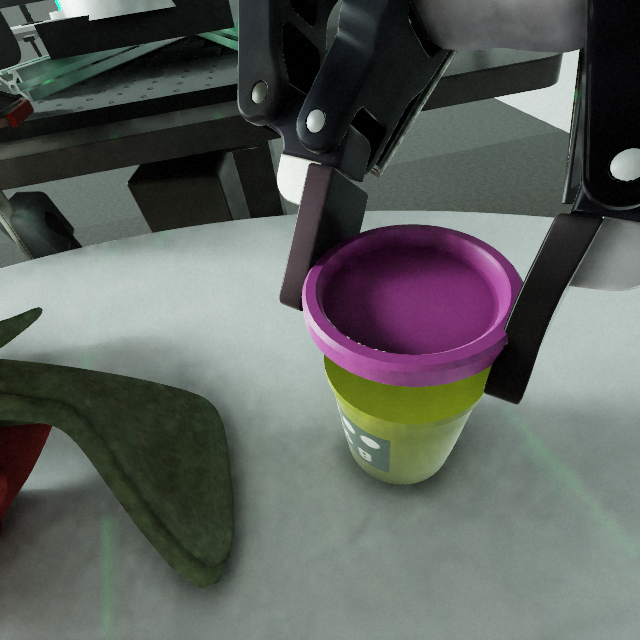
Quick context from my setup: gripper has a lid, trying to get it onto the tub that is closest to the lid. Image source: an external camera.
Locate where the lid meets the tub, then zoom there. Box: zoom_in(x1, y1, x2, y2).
zoom_in(310, 180, 640, 510)
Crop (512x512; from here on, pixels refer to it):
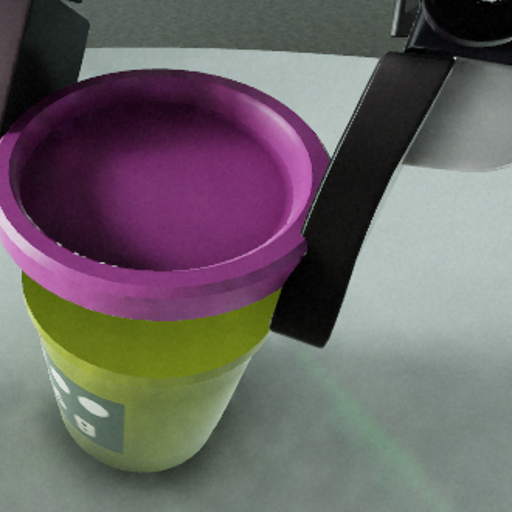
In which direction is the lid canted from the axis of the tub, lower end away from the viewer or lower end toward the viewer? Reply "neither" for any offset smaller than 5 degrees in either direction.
neither
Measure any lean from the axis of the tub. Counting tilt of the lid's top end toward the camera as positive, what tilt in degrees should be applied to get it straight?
-2°
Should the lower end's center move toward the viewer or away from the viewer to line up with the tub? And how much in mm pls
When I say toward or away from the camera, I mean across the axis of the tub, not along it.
Away, 2.2 mm
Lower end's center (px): (149, 188)
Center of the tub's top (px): (147, 264)
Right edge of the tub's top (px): (286, 271)
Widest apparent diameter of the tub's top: 266 px
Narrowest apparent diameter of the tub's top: 197 px
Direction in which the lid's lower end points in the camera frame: [0.12, 0.70, 0.71]
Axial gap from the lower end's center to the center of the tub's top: 20.4 mm
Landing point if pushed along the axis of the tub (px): (147, 273)
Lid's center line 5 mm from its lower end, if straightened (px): (150, 163)
